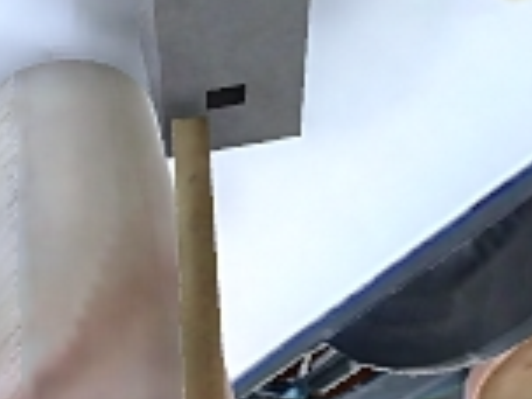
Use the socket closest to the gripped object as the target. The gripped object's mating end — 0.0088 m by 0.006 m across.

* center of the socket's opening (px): [225, 97]
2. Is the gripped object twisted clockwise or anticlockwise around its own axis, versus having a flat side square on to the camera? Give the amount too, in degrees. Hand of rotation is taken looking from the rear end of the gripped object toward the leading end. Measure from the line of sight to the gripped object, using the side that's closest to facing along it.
Can't tell exactly from this view: probably between 18° clockwise and 16° anticlockwise. A closer look or another angle would help.
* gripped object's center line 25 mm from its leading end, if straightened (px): [209, 206]
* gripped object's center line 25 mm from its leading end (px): [194, 208]
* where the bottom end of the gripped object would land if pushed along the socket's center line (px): [186, 110]
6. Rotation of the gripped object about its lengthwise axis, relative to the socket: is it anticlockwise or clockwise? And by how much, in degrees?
Can't tell exactly from this view: somewhere between 11° clockwise and 24° anticlockwise. I'd look again from closer, or from another side.
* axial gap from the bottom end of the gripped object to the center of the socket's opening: 5.1 mm
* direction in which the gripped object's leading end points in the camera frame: [0.00, -0.84, 0.55]
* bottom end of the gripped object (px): [190, 125]
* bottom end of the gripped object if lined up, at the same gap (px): [230, 112]
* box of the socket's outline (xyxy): [205, 83, 245, 110]
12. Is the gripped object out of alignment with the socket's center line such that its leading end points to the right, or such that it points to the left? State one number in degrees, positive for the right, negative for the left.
8
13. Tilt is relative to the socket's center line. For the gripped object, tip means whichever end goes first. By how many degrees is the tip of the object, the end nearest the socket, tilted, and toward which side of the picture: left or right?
8° to the right
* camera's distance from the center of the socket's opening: 28.7 cm
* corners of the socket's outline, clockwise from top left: [205, 90], [245, 83], [245, 103], [206, 110]
